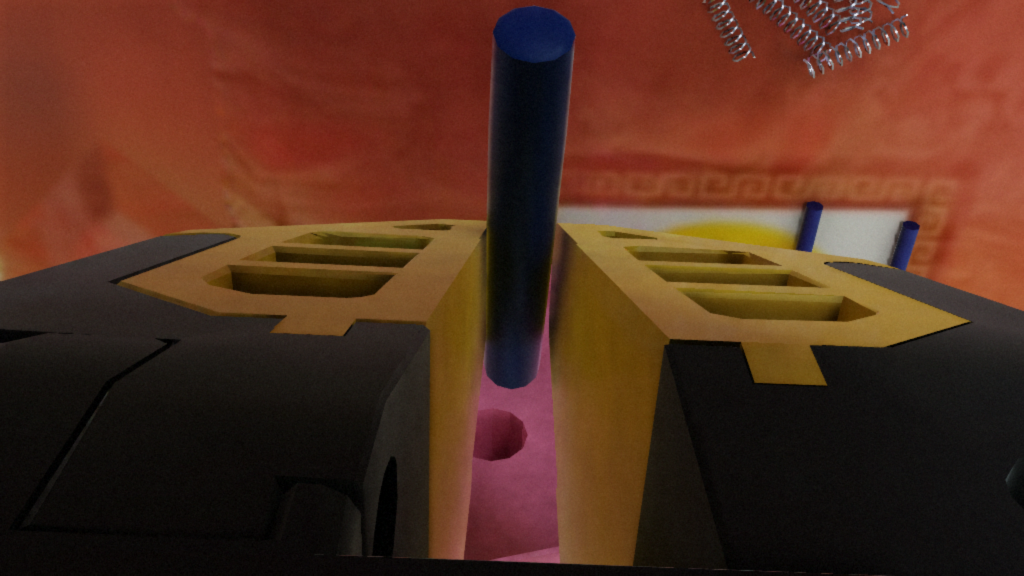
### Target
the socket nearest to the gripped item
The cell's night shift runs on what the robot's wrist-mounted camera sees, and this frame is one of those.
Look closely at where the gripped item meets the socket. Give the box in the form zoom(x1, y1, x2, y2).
zoom(210, 56, 730, 576)
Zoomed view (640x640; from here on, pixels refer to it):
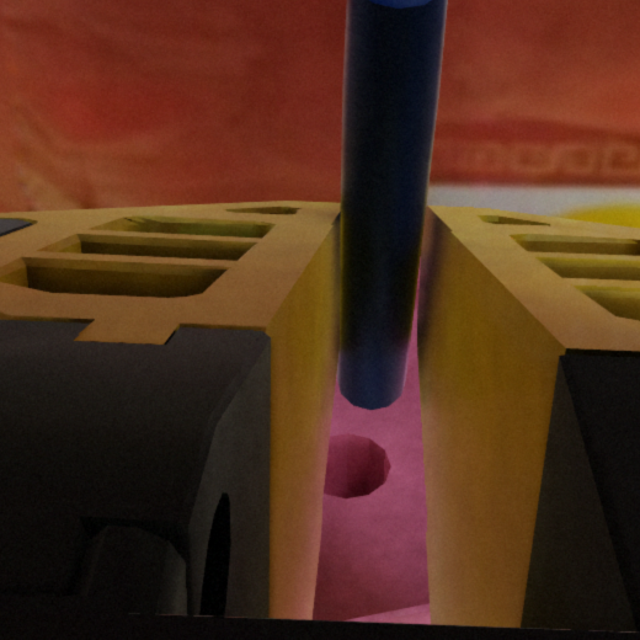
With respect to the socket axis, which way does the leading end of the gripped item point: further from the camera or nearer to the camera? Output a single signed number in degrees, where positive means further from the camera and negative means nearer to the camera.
17.8
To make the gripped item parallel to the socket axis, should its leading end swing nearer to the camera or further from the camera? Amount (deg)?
17.8 degrees nearer
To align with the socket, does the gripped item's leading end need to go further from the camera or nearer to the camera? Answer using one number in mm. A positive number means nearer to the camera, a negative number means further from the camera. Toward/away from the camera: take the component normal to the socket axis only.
-11.1
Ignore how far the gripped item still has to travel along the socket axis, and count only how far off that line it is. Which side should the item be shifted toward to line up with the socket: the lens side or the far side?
the far side
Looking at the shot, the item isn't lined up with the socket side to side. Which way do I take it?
Left
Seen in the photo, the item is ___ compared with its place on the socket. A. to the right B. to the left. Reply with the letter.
A
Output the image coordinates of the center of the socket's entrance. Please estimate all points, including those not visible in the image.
[347, 465]
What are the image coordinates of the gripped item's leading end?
[371, 381]
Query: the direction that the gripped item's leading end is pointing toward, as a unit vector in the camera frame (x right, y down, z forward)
[-0.03, 0.55, 0.83]
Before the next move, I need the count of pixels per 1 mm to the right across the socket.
8.3
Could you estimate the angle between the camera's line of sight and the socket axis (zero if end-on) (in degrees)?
42.8
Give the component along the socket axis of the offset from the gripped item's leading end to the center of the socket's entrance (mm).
24.4
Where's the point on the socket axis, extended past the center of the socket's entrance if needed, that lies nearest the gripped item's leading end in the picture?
[351, 311]
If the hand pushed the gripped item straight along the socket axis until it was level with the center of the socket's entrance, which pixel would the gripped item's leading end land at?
[364, 537]
